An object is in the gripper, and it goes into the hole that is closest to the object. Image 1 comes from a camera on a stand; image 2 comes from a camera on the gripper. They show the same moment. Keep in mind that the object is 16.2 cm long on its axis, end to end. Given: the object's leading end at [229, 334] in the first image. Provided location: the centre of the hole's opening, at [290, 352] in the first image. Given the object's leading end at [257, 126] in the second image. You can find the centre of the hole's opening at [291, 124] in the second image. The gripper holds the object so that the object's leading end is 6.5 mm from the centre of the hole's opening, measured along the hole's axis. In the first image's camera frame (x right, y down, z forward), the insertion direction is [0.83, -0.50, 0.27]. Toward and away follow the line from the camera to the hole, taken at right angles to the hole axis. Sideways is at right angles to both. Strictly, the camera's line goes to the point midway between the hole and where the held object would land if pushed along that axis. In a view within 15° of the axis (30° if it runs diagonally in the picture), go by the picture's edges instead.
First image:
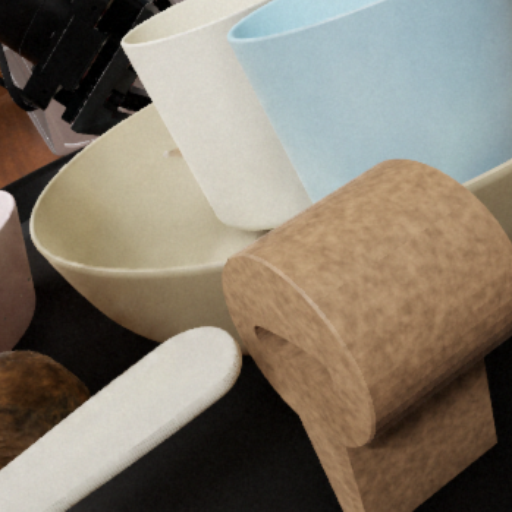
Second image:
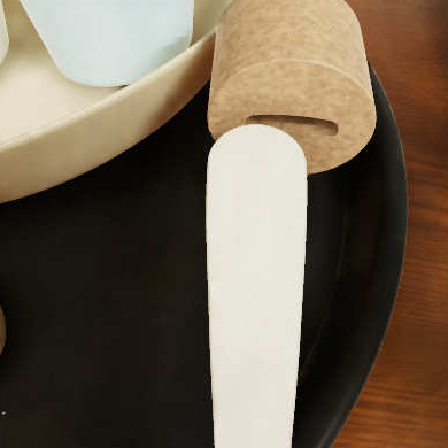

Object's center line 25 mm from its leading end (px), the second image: [256, 216]

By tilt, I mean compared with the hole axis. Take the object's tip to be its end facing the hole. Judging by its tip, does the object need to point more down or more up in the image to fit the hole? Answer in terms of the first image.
down

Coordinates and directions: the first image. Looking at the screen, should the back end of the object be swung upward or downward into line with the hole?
upward

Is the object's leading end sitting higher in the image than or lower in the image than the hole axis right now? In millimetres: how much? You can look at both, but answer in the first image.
9.0 mm higher
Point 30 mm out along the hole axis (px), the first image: [158, 442]
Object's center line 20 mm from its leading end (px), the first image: [148, 400]

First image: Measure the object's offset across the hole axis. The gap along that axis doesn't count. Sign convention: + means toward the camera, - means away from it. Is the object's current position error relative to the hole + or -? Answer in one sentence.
The error is -.

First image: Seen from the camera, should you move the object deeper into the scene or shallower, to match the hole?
Shallower

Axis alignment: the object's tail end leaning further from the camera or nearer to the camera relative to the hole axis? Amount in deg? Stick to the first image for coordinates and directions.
3° further

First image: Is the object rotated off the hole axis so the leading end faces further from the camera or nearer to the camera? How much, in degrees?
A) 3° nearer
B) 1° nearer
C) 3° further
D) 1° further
A
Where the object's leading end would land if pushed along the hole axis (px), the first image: [256, 316]
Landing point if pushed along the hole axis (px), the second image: [258, 108]

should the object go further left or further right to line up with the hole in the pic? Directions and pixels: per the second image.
further right

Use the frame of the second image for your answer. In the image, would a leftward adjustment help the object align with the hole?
No
